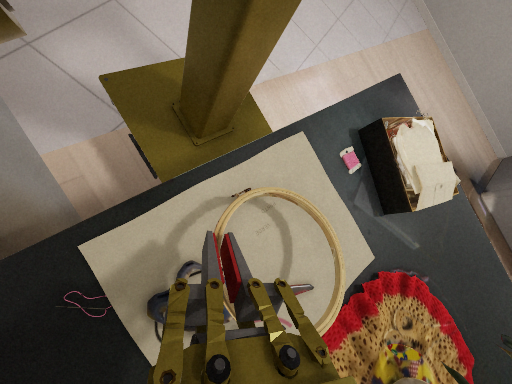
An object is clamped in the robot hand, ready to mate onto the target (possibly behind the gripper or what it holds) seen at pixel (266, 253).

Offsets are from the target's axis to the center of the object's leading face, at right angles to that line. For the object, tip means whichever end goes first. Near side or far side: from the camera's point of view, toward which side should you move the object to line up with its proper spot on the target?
Far side
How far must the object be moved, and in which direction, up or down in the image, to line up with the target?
2 mm down
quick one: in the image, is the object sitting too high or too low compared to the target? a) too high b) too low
a
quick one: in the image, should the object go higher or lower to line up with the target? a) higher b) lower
b
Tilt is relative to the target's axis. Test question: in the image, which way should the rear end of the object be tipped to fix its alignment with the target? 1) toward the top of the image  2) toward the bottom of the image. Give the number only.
2
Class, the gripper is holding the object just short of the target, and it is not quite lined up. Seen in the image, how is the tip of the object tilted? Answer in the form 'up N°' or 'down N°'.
down 14.1°
